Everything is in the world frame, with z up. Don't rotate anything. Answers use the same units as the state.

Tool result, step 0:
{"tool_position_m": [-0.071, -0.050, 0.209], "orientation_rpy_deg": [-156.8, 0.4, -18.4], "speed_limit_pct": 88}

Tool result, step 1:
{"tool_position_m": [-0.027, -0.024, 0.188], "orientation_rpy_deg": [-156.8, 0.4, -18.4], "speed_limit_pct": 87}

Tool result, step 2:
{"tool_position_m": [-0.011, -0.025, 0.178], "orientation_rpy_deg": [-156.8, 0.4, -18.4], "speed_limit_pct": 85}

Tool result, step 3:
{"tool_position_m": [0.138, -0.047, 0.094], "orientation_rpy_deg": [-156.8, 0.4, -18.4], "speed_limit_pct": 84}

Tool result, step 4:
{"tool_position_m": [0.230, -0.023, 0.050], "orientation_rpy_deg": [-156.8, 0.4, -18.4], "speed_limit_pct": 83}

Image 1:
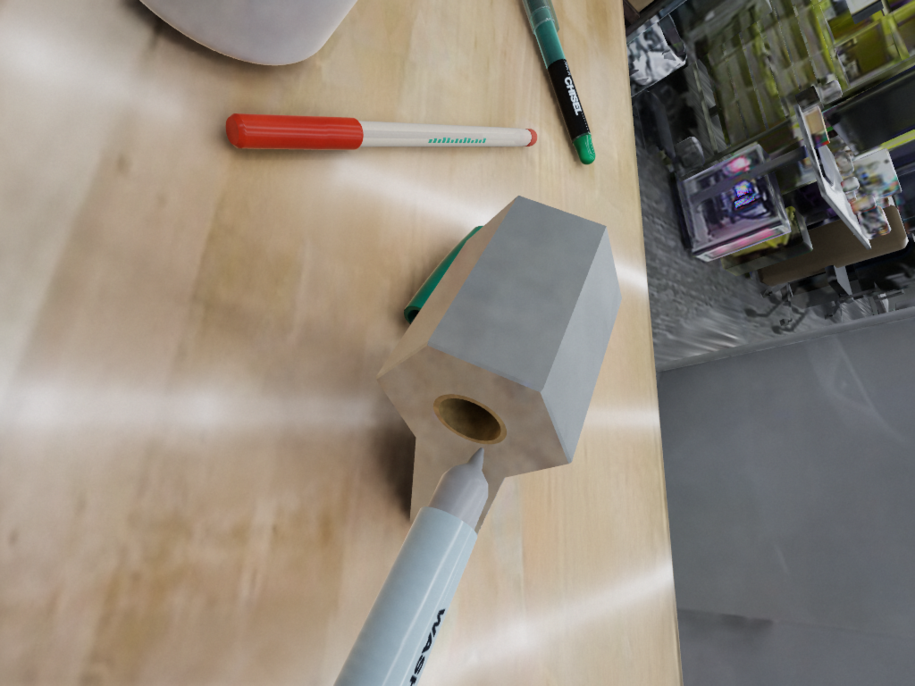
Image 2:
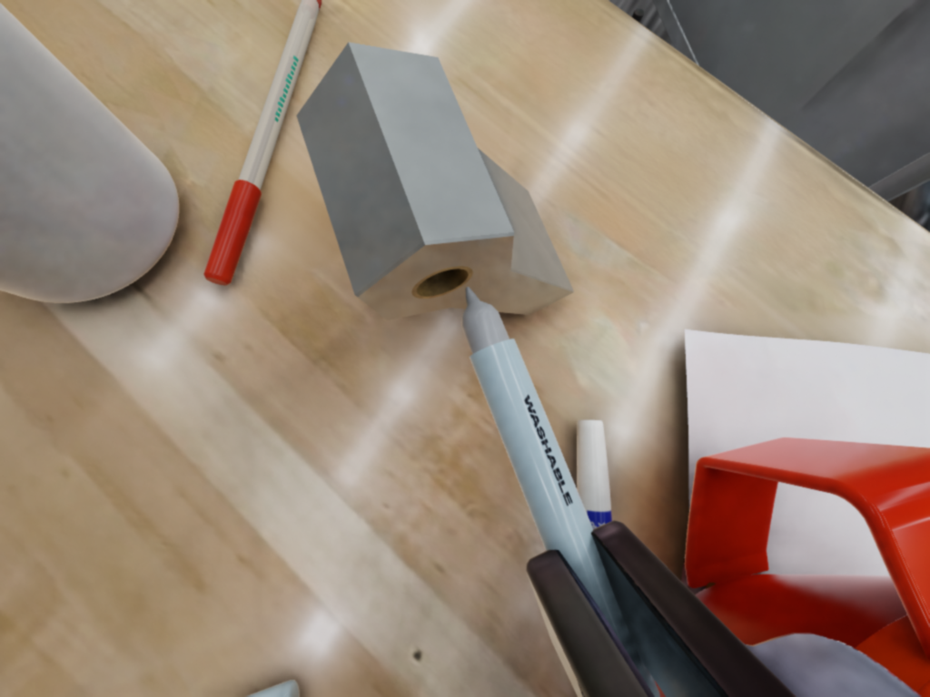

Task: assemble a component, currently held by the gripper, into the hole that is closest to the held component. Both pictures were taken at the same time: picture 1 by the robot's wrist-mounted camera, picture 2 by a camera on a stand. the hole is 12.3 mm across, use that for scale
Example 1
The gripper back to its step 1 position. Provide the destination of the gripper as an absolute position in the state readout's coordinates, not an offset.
[-0.027, -0.024, 0.188]

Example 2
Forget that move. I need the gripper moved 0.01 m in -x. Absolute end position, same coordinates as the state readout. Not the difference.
[0.220, -0.023, 0.050]
